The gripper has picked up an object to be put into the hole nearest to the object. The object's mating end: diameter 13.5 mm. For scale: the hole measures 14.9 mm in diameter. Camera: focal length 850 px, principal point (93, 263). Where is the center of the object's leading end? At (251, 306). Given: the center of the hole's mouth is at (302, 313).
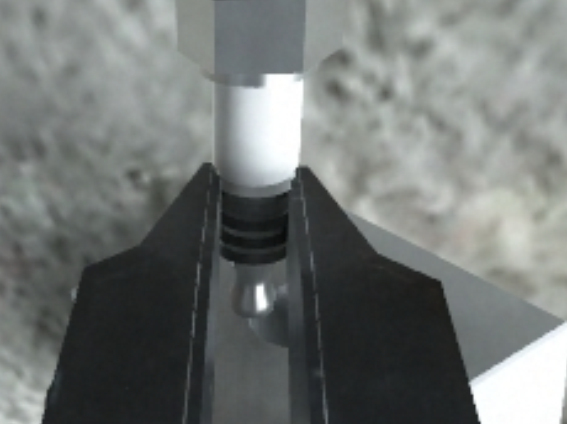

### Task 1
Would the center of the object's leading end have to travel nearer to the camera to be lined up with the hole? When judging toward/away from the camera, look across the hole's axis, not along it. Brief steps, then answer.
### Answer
Leading end at (251, 306), hole at (302, 313)
Gap along the axis ≈ 4.4 mm
Pushed straight in, it lands at (255, 331)
Its miss has a component of 13.2 px nearer to the camera
Scale that way ≈ 4.47 px/mm
Offset = 13.2 / 4.47 = 3.0 mm
Answer: No
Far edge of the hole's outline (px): (297, 282)
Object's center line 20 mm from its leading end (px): (255, 175)
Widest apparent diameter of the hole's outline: 110 px
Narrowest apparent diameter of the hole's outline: 66 px
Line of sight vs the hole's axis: 52°
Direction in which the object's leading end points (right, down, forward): [0.08, 0.84, 0.53]
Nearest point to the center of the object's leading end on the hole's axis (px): (299, 288)
